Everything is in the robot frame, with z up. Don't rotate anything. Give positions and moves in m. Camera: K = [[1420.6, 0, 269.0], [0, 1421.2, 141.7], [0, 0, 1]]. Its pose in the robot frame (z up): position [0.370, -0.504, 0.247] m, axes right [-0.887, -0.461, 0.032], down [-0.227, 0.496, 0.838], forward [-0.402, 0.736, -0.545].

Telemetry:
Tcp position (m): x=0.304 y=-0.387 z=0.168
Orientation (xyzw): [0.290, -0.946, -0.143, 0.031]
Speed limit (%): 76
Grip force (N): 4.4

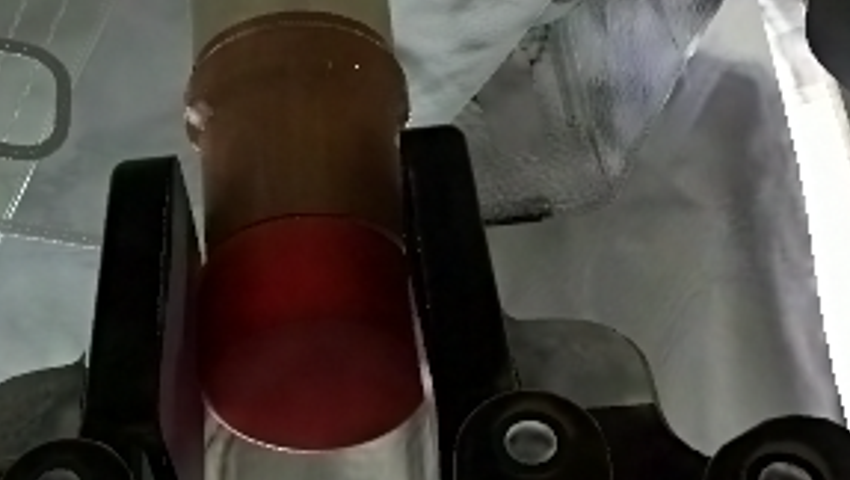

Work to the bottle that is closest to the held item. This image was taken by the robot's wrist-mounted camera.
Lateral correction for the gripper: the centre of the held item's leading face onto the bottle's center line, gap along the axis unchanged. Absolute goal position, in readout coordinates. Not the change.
x=0.304 y=-0.387 z=0.168

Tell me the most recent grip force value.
4.4 N
